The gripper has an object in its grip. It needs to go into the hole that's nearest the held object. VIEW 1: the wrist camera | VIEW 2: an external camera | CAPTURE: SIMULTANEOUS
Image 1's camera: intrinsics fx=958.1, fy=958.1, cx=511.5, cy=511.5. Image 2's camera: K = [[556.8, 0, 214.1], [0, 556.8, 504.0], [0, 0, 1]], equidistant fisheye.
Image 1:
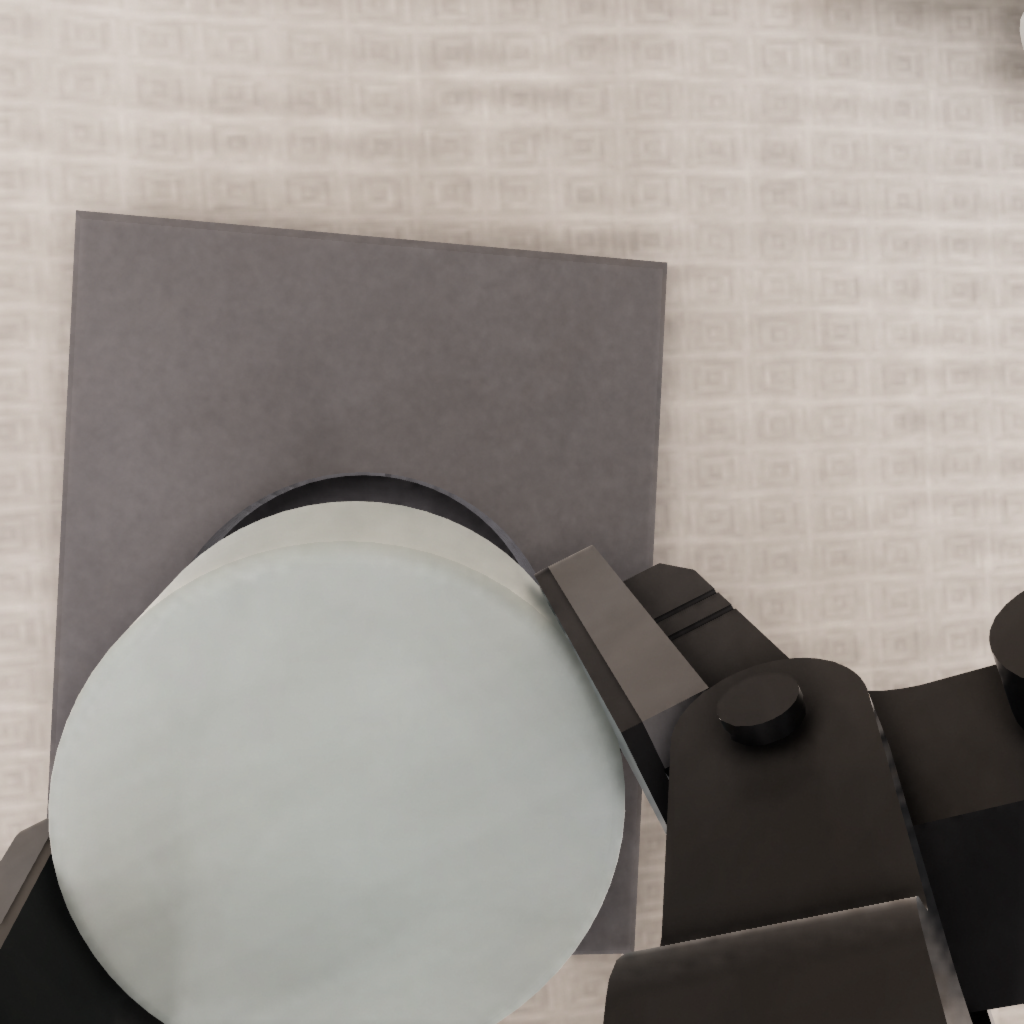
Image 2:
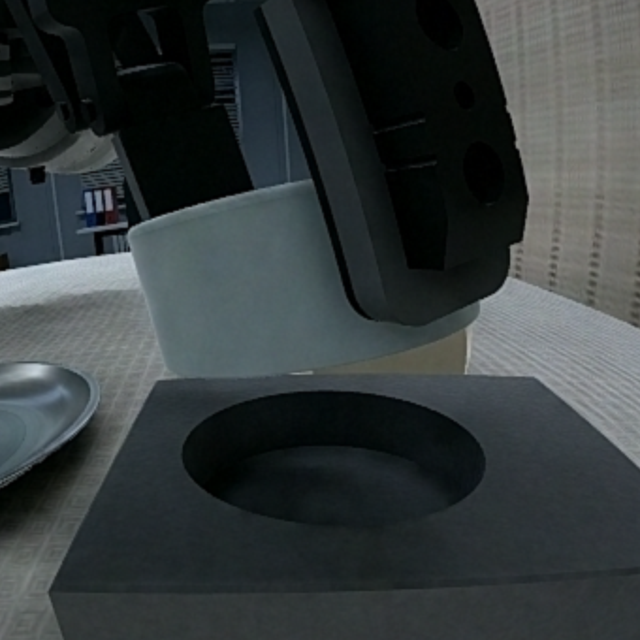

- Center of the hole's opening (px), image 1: (363, 672)
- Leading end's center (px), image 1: (357, 726)
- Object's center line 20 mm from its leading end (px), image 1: (347, 814)
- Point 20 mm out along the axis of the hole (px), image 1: (362, 702)
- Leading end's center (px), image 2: (319, 324)
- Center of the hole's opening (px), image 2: (334, 441)
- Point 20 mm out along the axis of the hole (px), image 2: (335, 330)
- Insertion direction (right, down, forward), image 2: [0.07, 0.85, 0.51]
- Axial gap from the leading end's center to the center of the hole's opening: 20.9 mm
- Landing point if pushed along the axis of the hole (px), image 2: (319, 441)
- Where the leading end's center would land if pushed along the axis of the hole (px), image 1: (359, 691)

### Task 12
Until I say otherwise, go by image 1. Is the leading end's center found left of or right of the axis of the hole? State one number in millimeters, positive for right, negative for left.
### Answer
-0.5

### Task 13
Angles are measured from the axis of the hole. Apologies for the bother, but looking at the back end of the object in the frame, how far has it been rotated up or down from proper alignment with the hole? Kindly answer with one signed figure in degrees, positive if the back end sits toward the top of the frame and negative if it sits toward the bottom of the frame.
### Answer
-10.1°

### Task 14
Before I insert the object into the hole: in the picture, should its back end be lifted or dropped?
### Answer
Lifted

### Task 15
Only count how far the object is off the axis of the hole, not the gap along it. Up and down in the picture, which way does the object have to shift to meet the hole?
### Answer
Up

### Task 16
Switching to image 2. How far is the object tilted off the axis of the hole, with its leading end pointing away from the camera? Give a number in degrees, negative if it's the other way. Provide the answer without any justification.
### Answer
-0.3
